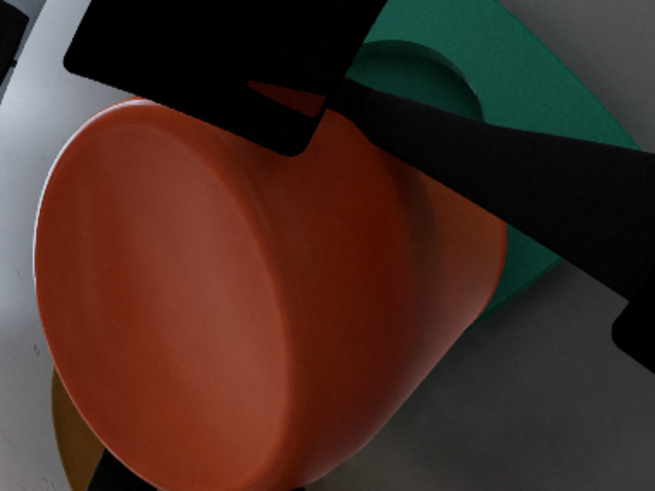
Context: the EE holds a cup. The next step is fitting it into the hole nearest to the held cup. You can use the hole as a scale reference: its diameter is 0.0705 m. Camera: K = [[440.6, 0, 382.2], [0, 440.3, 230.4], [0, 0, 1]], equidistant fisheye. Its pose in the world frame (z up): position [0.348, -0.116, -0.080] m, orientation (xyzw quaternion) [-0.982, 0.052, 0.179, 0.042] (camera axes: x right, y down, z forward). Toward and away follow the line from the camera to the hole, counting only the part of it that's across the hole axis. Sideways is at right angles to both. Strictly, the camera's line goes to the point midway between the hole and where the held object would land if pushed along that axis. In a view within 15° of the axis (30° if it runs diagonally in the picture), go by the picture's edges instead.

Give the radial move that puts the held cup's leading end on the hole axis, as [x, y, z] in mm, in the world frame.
[-3.2, 30.8, 0.0]
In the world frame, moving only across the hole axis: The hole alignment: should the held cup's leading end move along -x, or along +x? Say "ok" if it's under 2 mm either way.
-x
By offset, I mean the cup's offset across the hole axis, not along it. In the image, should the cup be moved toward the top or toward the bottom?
Top
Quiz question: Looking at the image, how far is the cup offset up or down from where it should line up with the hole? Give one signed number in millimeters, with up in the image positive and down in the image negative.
-24.9 mm
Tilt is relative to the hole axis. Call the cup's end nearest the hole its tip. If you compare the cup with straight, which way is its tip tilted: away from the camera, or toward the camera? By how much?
Away from the camera, 5 degrees
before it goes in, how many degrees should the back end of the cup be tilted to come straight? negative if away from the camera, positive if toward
-5°
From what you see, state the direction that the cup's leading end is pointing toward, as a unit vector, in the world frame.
[-0.01, 0.16, -0.99]
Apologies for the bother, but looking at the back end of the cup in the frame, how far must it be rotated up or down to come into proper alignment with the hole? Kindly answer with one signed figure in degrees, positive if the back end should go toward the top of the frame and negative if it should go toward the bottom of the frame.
+8°
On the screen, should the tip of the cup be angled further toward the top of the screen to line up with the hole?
No
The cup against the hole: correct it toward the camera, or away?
away
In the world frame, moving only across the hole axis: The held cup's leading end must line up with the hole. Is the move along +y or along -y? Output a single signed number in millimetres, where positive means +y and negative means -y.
30.8
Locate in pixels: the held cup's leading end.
(381, 236)
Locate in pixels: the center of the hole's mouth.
(372, 140)
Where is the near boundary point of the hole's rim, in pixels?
(476, 181)
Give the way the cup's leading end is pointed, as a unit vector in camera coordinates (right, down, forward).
[0.33, -0.10, 0.94]
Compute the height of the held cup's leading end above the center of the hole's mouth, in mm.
8.0 mm
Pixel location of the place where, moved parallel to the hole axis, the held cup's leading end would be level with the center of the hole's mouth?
(390, 237)
